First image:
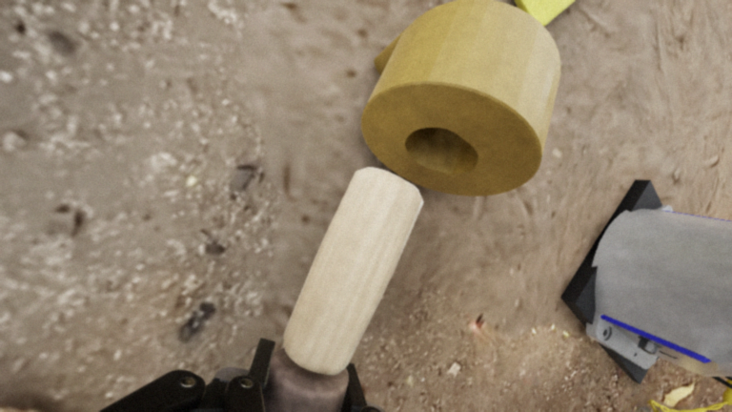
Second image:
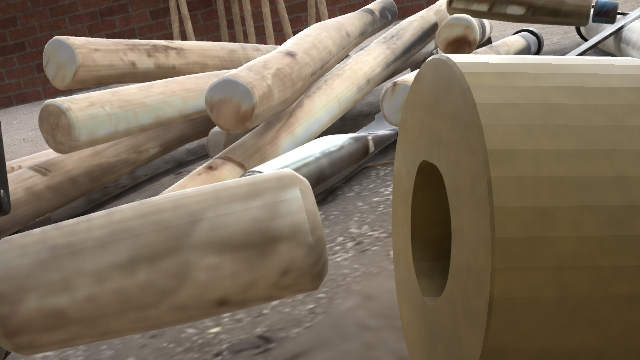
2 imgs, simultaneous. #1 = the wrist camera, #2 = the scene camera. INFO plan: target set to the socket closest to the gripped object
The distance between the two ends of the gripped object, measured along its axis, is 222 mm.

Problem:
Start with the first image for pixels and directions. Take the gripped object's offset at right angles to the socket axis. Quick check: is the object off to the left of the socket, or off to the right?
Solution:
It's off to the left.
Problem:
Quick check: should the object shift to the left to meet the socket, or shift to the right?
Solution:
It should shift to the right.
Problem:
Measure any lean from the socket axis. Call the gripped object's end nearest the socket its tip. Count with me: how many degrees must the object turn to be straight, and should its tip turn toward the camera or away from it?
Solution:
14 degrees, away from the camera.
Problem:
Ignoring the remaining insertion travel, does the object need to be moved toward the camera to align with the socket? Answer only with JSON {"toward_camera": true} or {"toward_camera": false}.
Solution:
{"toward_camera": false}
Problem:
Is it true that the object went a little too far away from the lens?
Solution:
No
